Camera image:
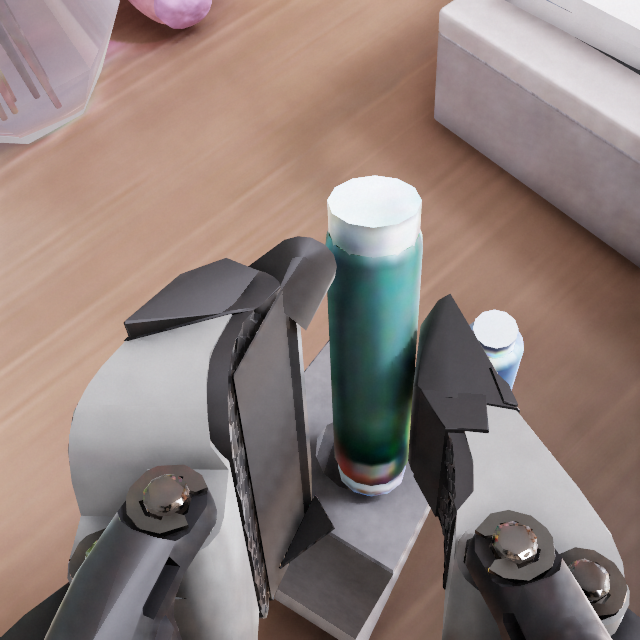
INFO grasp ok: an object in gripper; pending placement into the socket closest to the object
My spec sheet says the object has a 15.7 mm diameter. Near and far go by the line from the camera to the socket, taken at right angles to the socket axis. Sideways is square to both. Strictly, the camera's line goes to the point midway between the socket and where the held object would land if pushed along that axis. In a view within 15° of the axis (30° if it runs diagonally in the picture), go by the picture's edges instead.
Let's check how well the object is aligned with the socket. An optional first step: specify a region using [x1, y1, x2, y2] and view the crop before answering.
[220, 310, 550, 640]
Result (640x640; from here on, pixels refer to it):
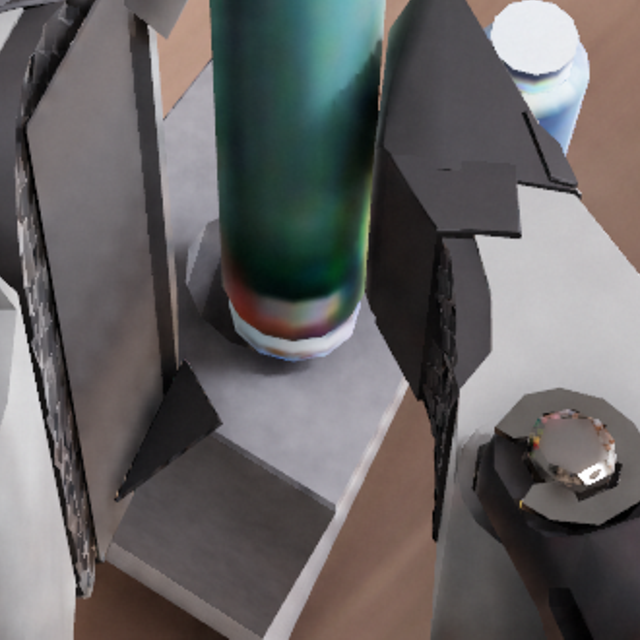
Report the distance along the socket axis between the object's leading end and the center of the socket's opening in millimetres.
3 mm
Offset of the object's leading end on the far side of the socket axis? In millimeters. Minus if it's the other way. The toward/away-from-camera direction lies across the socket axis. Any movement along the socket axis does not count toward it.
-4
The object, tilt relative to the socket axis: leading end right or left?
Right
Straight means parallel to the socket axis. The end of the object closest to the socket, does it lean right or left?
It leans right.
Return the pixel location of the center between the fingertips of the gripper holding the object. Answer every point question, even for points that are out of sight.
[295, 43]
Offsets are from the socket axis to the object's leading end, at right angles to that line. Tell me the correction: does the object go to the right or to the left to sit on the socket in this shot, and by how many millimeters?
To the left, 4 millimeters
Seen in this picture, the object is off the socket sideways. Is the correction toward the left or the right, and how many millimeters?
Toward the left, 4 mm
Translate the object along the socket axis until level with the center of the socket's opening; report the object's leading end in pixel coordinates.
[287, 320]
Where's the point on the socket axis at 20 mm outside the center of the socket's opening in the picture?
[309, 176]
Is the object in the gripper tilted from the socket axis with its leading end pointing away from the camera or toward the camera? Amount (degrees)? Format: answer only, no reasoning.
1 deg toward
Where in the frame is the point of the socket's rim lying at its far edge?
[296, 214]
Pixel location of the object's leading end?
[294, 306]
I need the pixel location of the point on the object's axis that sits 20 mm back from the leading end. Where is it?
[295, 185]
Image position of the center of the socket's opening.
[270, 278]
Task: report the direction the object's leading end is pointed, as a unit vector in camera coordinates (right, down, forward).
[0.04, 0.74, 0.67]
